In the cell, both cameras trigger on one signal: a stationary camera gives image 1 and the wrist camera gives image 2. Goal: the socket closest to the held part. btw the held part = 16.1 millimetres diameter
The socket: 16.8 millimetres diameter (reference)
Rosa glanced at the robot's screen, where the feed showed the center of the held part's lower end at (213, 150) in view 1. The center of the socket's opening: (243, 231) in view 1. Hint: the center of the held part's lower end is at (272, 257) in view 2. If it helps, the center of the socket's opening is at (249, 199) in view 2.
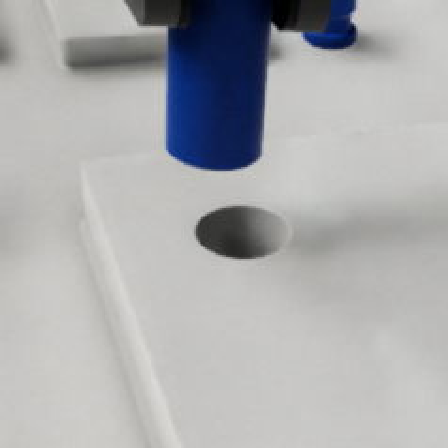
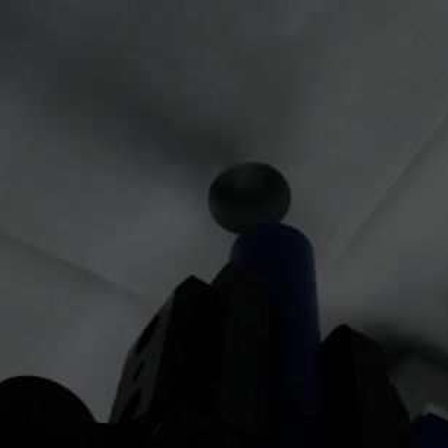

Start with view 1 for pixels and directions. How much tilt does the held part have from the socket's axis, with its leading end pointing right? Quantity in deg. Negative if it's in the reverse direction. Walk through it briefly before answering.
Leading end at (213, 150)
20 mm back along its center line: (219, 37)
If it were straight, that would be at (210, 40)
The difference has a component of 8.9 px right
At about 6.42 px/mm, that's 8.9 / 6.42 = 1.4 mm
Its rear end leans asin(1.4 / 20) = 4° that way, so its leading end points left
=> -4

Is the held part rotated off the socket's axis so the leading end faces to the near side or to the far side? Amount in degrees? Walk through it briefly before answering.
Leading end at (213, 150)
20 mm back along its center line: (219, 37)
If it were straight, that would be at (210, 40)
The difference has a component of 4.0 px to the far side
At about 2.71 px/mm, that's 4.0 / 2.71 = 1.5 mm
Its rear end leans asin(1.5 / 20) = 4° that way, so its leading end points to the near side
=> 4° to the near side
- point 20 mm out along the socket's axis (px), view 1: (242, 133)
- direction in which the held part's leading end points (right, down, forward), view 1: [-0.18, 0.80, 0.57]
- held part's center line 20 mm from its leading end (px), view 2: (271, 322)
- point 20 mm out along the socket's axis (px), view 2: (257, 252)
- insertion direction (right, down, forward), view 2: [-0.13, -0.45, 0.88]
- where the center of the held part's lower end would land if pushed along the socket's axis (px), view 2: (264, 214)
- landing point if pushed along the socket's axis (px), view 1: (216, 230)

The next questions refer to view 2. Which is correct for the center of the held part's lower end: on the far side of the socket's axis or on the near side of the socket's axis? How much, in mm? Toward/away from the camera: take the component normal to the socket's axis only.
4.1 mm to the far side
